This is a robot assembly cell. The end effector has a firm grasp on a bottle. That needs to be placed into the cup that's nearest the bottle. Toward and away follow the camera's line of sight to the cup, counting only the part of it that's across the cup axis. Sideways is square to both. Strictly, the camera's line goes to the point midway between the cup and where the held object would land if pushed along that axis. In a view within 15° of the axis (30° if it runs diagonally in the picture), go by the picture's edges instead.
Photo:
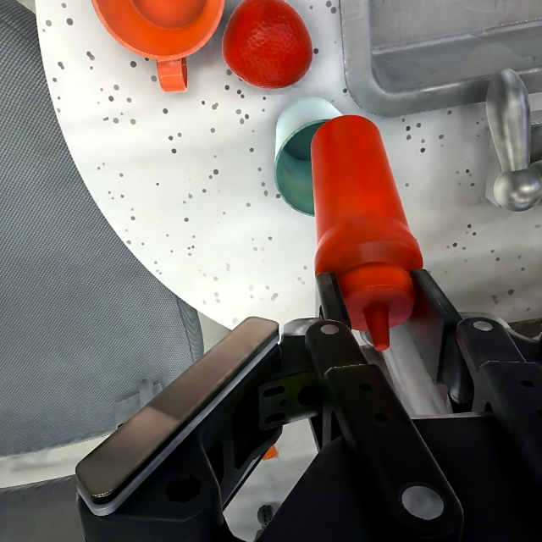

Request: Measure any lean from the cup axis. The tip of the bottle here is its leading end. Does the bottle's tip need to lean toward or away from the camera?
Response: It needs to lean away from the camera.
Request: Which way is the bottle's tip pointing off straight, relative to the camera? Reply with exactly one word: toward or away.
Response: toward
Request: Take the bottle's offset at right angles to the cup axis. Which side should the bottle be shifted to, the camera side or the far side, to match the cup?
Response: The far side, 9.5 mm.
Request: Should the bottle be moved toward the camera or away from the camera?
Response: away from the camera
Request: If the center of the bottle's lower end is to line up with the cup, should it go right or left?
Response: Left
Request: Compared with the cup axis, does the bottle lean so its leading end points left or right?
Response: Right
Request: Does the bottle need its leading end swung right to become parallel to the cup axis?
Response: No
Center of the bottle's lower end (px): [345, 143]
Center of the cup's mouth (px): [325, 171]
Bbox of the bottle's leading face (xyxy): [310, 112, 380, 171]
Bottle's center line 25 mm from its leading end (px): [352, 180]
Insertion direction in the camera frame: [-0.05, -0.53, 0.85]
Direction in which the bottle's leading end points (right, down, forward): [-0.01, -0.77, 0.63]
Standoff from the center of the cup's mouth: 5.5 mm
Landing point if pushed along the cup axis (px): [343, 139]
